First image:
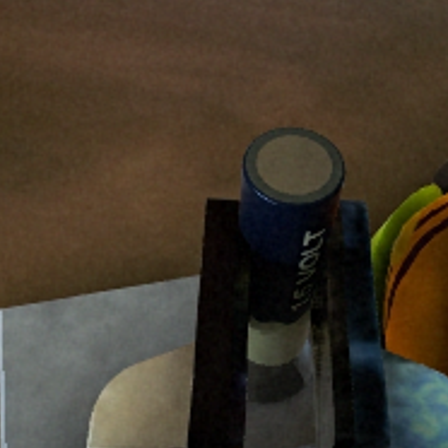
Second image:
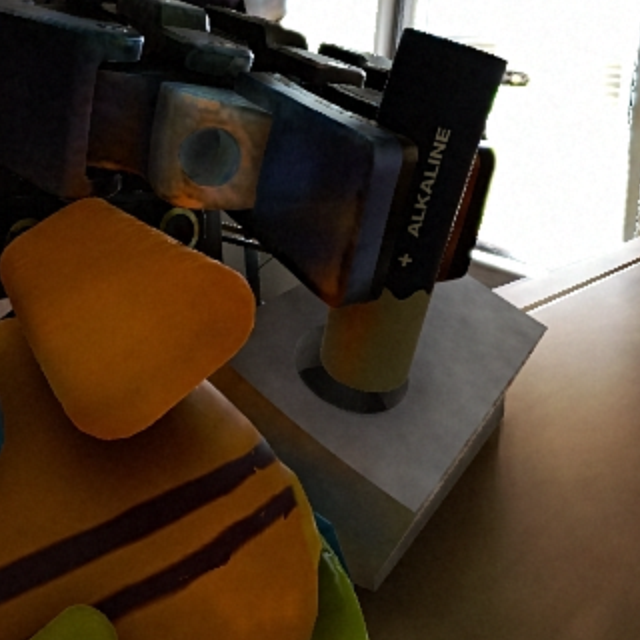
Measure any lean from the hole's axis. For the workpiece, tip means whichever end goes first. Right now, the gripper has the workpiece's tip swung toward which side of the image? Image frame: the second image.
Right

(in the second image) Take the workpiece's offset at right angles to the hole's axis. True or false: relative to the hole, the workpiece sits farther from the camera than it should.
False

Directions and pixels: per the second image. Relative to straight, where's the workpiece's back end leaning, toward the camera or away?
It's leaning away from the camera.

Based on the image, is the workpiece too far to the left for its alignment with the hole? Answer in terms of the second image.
No

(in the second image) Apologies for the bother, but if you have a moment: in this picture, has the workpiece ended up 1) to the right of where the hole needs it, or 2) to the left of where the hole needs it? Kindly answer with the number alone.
1

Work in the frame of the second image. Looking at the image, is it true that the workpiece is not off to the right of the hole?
No
